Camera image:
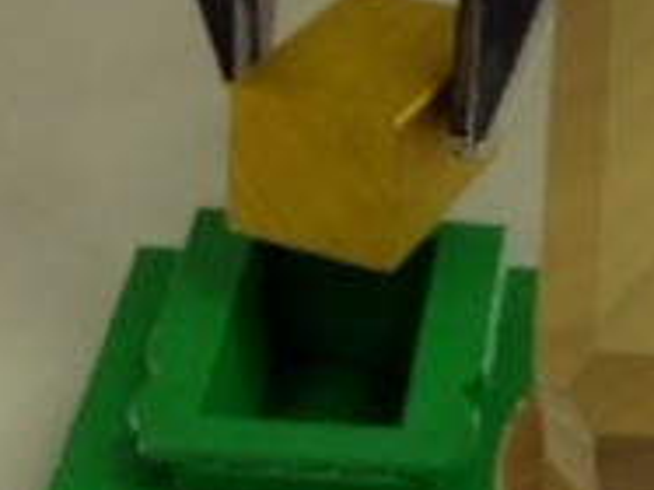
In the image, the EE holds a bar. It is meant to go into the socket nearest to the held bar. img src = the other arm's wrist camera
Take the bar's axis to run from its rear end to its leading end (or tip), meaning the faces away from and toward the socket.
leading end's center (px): (368, 194)
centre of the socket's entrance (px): (324, 323)
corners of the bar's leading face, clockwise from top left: (223, 233), (347, 120), (501, 159), (392, 278)
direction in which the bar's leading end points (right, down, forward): [-0.10, 0.78, 0.62]
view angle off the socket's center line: 53 degrees
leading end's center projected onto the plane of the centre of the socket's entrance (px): (372, 249)
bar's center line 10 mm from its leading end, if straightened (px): (362, 98)
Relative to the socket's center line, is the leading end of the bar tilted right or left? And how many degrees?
5 degrees left
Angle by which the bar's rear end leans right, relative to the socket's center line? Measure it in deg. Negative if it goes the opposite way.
5
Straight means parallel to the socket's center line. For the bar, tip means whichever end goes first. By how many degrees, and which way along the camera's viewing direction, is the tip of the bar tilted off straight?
7° toward the camera
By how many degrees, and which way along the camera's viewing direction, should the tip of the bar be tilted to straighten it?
7° away from the camera
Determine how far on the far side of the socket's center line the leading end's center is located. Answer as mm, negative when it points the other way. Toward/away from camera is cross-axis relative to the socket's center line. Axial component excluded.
10.6
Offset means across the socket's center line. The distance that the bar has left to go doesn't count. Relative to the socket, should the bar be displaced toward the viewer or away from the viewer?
Toward the viewer
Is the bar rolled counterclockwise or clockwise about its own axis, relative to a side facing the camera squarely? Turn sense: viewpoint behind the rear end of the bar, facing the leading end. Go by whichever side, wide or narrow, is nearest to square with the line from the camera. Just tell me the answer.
clockwise
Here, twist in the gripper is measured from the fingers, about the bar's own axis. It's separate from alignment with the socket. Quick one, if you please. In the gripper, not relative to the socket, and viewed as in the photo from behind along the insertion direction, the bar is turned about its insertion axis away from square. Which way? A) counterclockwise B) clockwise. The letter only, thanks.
B
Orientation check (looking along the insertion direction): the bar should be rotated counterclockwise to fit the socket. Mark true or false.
True
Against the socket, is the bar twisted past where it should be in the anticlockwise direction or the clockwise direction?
clockwise
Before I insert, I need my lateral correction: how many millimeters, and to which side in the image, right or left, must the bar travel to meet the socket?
4.8 mm, left
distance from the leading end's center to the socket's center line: 11.7 mm
